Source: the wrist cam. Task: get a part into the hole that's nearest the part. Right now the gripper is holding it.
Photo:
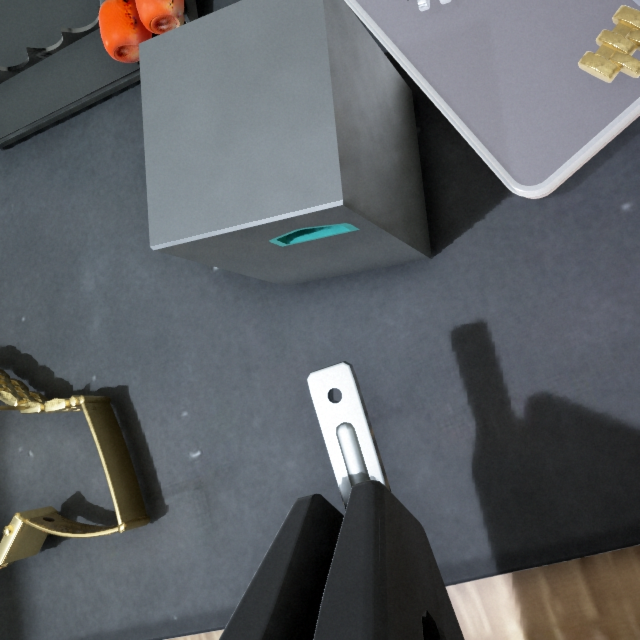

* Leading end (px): x=327, y=366
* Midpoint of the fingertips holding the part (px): x=359, y=508
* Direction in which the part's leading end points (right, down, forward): [-0.29, -0.95, 0.16]
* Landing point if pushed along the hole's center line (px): x=314, y=229
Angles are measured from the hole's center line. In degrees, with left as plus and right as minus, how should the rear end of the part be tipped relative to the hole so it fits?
+11.4°
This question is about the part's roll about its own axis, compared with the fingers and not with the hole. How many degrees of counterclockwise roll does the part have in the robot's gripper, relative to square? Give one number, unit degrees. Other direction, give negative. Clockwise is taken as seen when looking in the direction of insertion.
-5.1
